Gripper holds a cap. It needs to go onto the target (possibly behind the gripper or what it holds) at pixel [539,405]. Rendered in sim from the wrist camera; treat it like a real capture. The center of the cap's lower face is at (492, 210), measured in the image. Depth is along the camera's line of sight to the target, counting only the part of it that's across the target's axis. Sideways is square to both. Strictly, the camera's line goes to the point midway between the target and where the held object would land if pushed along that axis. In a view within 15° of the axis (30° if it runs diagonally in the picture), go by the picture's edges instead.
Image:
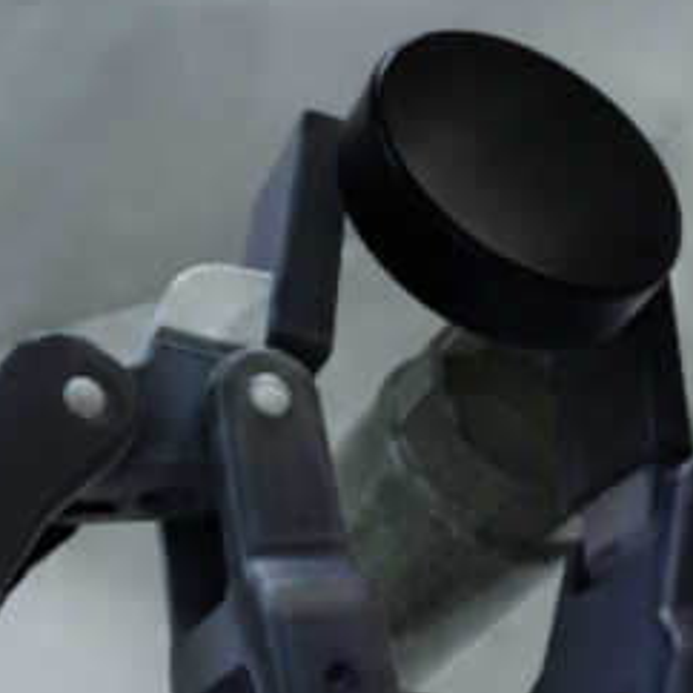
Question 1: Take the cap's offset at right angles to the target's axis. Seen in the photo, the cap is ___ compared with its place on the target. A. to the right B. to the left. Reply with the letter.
B
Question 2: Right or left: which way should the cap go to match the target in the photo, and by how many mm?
Right, 23.0 mm
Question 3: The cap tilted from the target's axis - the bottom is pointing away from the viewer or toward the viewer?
away
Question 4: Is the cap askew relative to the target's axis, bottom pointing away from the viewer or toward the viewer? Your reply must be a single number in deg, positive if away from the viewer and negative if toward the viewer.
10
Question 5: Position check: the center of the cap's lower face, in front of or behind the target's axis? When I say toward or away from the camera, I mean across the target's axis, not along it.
in front
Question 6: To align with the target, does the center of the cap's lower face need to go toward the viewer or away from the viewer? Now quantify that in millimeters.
away, 16.3 mm
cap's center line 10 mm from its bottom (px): (530, 160)
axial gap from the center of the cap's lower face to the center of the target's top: 30.7 mm
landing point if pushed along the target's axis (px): (380, 357)
